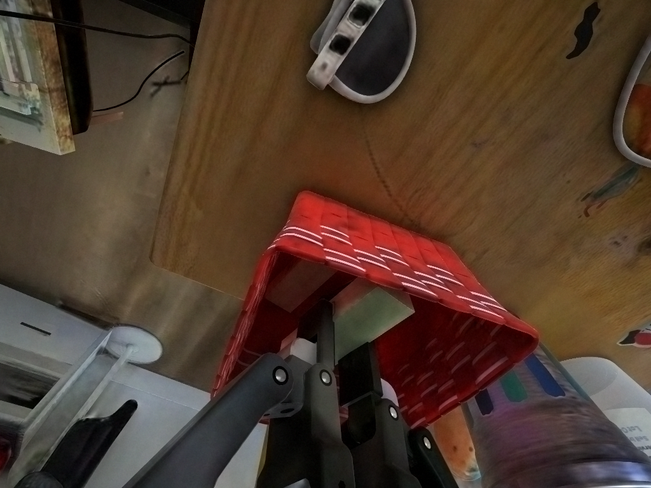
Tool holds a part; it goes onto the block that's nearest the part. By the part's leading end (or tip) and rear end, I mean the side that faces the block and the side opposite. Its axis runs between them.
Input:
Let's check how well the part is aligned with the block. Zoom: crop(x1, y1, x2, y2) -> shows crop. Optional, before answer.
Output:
crop(210, 110, 490, 390)
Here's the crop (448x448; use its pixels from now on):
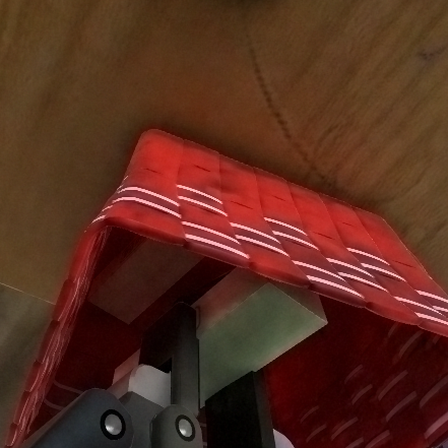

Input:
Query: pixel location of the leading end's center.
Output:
(206, 331)

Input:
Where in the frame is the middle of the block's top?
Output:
(154, 269)

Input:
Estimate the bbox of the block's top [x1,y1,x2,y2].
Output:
[85, 199, 232, 325]

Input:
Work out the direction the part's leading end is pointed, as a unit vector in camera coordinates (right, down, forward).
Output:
[0.03, -0.55, 0.84]

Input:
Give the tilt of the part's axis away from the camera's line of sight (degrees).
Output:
48.5°

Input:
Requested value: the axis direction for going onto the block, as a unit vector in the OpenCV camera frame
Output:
[0.03, -0.54, 0.84]

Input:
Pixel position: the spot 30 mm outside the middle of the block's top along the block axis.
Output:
(147, 318)

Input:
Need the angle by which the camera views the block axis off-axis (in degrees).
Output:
40.2°

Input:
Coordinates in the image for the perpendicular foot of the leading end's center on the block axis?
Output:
(142, 355)

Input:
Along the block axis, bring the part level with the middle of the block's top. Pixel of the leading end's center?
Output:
(205, 246)

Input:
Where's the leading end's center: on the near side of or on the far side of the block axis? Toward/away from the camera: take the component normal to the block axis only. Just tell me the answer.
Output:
Near side

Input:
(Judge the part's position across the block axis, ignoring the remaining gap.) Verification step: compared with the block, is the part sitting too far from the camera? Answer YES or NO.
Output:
NO
